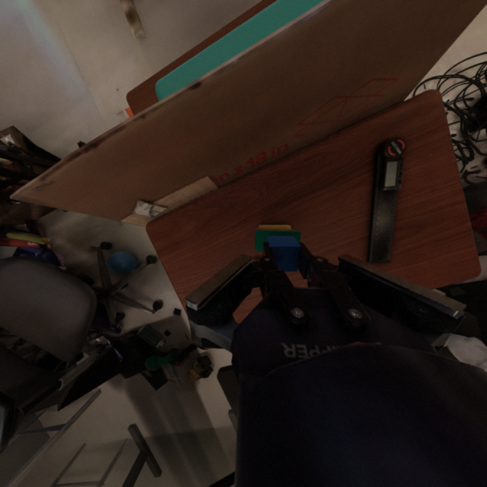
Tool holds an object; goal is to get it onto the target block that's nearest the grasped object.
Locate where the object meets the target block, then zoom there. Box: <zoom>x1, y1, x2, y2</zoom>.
<zoom>230, 190, 330, 290</zoom>
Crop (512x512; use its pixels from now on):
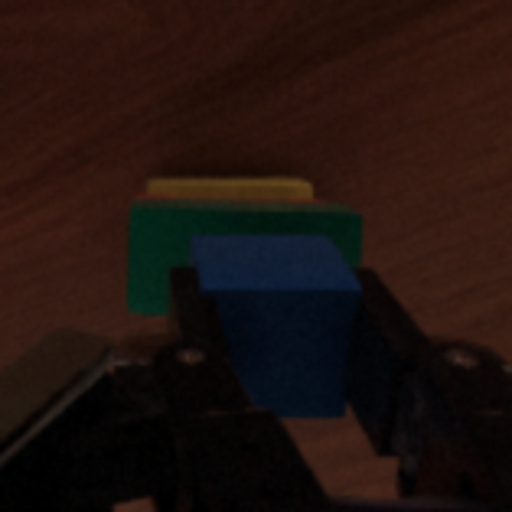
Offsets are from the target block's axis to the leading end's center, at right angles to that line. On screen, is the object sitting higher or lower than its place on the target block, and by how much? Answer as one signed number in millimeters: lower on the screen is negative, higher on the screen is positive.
-2.1 mm
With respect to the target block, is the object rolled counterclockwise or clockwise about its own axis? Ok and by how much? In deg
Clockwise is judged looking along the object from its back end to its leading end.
0°
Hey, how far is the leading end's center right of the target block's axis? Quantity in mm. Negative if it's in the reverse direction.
+0.3
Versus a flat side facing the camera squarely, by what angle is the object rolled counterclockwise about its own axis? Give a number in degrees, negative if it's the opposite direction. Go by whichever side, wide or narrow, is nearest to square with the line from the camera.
-23
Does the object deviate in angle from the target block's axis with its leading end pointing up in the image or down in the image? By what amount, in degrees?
14° up
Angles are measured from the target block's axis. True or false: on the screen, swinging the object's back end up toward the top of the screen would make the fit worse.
False
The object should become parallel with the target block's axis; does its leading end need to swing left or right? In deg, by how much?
4° right
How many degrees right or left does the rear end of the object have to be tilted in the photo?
4° left.
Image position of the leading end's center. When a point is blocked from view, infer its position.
(253, 293)
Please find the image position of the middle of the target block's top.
(242, 265)
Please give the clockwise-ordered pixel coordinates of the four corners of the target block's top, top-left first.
(128, 206), (365, 212), (356, 324), (126, 315)
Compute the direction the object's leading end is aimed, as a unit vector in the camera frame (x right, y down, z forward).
[0.05, -0.40, 0.91]
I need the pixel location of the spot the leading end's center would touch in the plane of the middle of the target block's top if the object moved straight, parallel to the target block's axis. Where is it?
(242, 273)
